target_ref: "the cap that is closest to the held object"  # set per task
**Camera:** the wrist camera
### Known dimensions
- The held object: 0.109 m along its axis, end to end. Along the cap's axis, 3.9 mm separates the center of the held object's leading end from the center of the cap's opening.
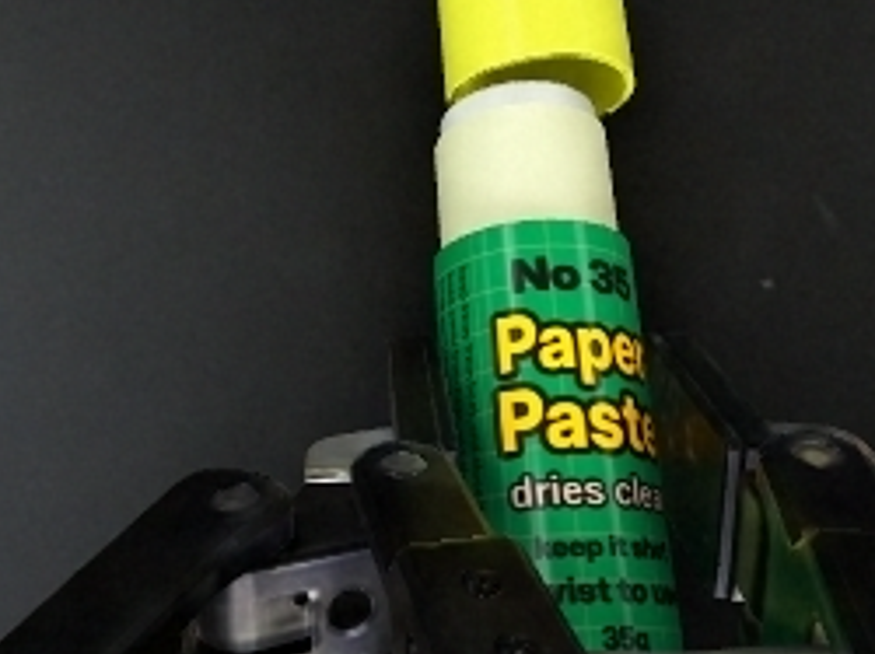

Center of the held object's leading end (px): [516, 118]
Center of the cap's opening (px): [539, 98]
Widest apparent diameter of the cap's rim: 173 px
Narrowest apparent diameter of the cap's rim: 73 px
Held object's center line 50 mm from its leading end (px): [545, 418]
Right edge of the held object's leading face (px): [594, 108]
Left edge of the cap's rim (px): [455, 110]
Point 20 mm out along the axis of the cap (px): [552, 212]
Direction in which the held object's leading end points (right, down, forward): [-0.02, -0.93, 0.37]
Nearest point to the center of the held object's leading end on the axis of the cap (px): [542, 120]
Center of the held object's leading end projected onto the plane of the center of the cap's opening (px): [514, 97]
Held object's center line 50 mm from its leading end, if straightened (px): [549, 423]

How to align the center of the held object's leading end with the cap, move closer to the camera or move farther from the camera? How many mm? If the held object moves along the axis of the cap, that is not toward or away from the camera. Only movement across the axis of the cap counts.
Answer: Farther, 1.8 mm

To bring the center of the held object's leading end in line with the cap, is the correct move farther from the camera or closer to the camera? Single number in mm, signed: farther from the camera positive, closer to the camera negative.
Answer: +1.8

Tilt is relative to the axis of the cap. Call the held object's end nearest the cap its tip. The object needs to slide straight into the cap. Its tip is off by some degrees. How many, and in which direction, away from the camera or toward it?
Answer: 4 degrees, away from the camera.

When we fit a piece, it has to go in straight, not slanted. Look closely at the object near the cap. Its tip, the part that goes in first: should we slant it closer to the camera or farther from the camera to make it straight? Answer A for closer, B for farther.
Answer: A

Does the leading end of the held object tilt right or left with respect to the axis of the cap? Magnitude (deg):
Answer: Right, 1 degree
